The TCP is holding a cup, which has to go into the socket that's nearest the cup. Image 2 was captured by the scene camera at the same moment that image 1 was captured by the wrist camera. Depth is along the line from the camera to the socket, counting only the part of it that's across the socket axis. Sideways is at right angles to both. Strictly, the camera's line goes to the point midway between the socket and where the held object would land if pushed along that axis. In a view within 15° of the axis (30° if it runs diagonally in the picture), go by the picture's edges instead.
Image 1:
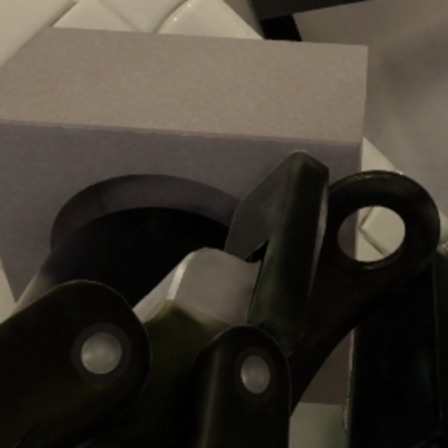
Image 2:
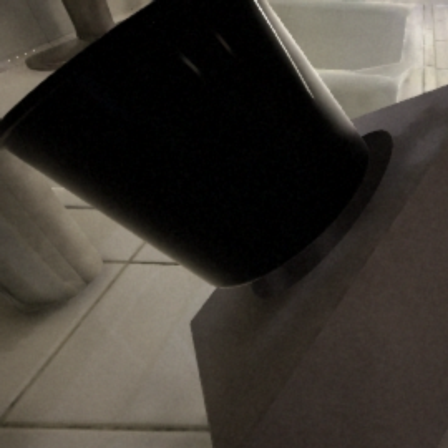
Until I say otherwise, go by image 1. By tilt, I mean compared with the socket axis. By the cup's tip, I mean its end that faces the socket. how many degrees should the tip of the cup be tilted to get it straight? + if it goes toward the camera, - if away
+10°

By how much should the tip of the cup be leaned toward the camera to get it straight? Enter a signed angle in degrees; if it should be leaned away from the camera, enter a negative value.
10°

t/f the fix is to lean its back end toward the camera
false

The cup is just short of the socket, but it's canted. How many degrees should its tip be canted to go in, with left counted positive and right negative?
-3°

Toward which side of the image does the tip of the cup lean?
Left

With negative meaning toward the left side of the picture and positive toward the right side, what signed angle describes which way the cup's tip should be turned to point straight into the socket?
+3°

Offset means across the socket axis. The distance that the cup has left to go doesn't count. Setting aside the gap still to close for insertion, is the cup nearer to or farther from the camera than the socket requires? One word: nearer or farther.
farther
